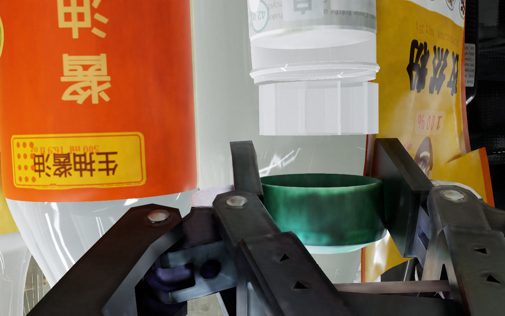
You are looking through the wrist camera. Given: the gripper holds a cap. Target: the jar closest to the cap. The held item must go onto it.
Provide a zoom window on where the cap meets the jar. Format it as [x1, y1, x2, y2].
[220, 50, 440, 270]
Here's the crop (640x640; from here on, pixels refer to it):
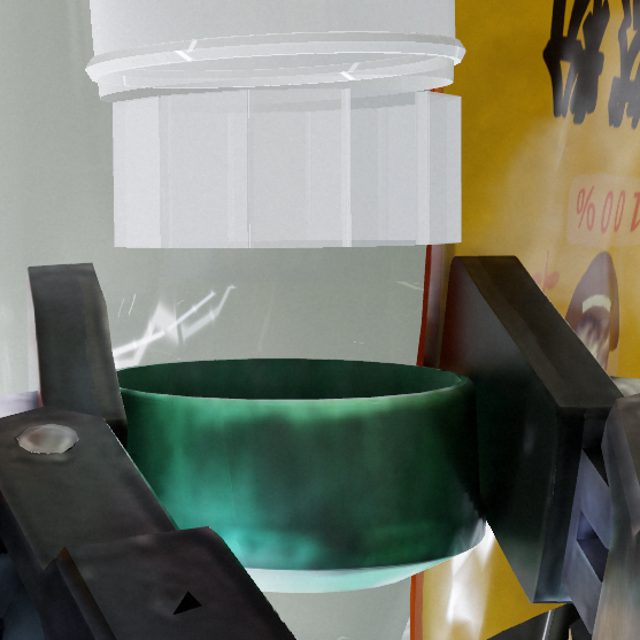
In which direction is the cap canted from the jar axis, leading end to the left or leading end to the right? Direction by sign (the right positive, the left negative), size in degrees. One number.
1
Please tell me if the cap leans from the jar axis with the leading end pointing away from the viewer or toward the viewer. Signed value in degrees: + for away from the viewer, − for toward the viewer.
0
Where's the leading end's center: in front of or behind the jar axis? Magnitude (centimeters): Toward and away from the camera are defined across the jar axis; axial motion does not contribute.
Hard to tell from this view: probably between 1.10 cm in front and 1.00 cm behind. I'd look again from closer, or from another side.
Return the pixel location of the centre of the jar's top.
(282, 245)
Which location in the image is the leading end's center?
(279, 376)
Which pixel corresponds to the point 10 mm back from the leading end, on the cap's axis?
(279, 470)
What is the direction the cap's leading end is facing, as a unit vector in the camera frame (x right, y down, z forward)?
[-0.01, -1.00, -0.07]
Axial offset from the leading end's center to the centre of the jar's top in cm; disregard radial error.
1.39 cm
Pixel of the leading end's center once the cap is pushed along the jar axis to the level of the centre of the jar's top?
(277, 245)
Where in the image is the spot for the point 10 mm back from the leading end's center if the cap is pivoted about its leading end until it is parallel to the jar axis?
(281, 470)
